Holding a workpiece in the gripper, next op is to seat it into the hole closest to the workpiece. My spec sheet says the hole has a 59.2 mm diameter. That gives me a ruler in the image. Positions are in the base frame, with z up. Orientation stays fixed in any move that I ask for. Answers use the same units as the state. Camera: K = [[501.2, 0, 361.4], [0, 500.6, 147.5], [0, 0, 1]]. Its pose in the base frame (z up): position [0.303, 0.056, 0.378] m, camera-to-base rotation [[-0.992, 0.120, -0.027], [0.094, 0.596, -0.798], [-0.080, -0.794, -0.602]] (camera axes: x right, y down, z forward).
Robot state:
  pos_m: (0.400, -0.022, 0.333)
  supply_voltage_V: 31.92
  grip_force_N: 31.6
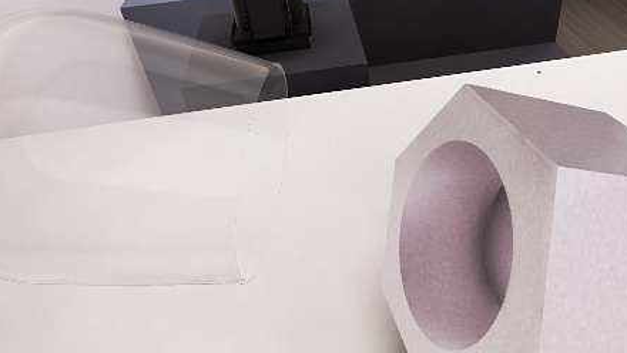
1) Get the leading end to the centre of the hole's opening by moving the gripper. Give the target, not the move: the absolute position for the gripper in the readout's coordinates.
(0.353, -0.022, 0.299)
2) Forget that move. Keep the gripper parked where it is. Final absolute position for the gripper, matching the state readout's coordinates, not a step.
(0.400, -0.022, 0.333)
